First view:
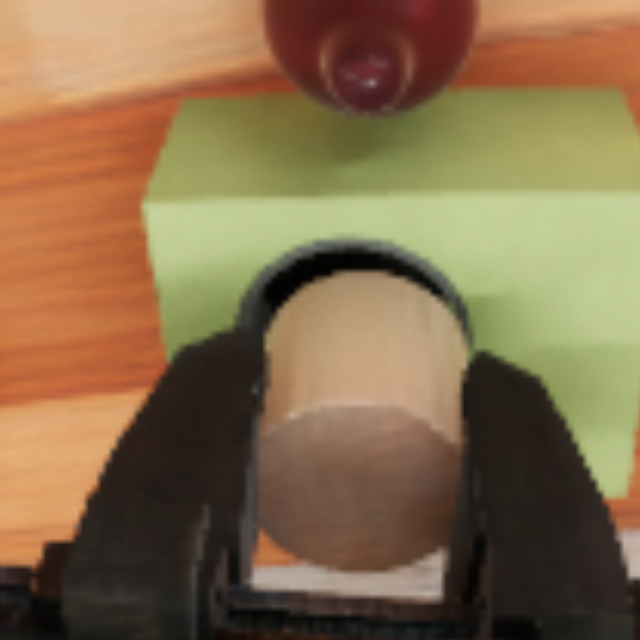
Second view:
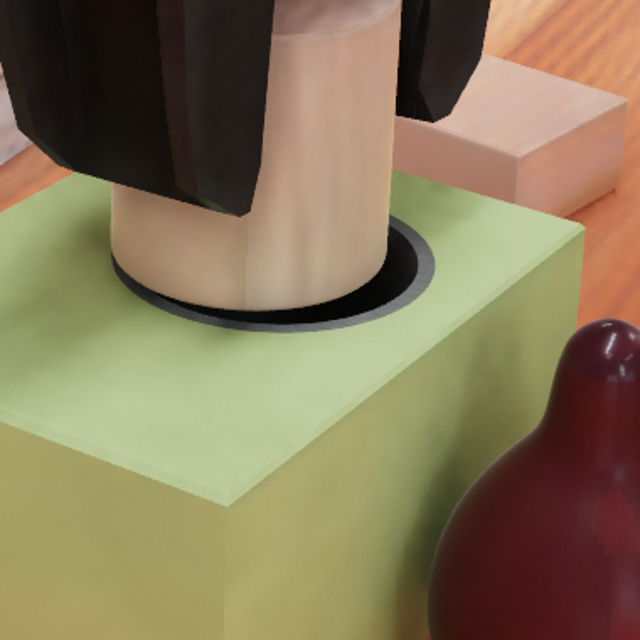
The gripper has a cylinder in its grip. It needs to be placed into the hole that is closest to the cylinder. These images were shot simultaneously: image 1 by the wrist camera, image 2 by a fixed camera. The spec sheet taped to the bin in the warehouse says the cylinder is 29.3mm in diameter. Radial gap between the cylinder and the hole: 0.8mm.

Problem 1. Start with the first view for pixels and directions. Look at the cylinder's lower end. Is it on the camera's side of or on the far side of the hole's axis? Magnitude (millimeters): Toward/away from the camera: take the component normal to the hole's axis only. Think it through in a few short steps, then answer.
The first view: leading end at [365, 355], hole at [352, 340]
The second view: leading end at [248, 249], hole at [273, 256]
Let g be the gap along the axis, d the offset away from the first view's camera, and s the offset to the right in the first view
s ≈ 2.0 mm
In the first view it looks 2.1 mm out along the axis: 0.57 g + 0.82 d - 0.01 s = 2.1
In the second view it looks 0.6 mm out along the axis: 0.9 g + 0.27 d - 0.35 s = 0.6
Solving: g = 0.8 mm, d = 2.0 mm
Answer: 2.0 mm to the far side
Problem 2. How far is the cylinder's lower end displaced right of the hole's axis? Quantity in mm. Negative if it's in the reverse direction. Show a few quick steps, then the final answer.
Leading end at [365, 355], hole at [352, 340]
Gap along the axis ≈ 0.9 mm
Pushed straight in, it lands at [365, 352]
Its miss has a component of 13.4 px right
Scale that way ≈ 6.87 px/mm
Offset = 13.4 / 6.87 = 2.0 mm
Answer: 2.0
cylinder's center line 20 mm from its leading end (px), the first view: [360, 443]
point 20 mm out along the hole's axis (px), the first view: [346, 427]
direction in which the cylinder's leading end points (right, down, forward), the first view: [0.16, -0.62, 0.77]
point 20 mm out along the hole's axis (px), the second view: [280, 83]
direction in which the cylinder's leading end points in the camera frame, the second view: [-0.05, 0.92, 0.40]
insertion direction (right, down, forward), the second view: [-0.05, 0.92, 0.40]
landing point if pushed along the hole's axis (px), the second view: [248, 257]
